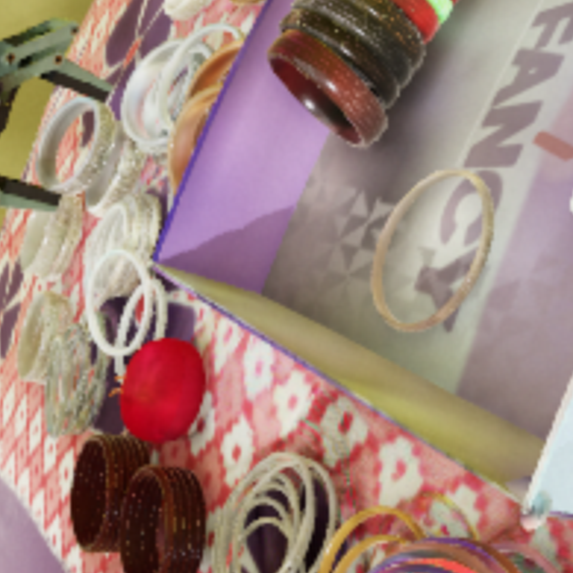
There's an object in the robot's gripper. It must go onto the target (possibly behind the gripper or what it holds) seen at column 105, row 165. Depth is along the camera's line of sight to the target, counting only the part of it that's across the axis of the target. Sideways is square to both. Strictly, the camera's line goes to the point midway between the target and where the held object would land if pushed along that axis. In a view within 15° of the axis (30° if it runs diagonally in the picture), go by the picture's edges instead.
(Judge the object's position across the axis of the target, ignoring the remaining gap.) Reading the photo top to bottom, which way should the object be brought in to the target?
Toward the bottom
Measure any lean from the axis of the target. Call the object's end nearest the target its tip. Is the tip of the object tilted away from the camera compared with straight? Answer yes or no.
yes
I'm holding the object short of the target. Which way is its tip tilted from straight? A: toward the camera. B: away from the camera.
B
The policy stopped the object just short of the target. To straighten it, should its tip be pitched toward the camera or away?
Its tip should be pitched toward the camera.
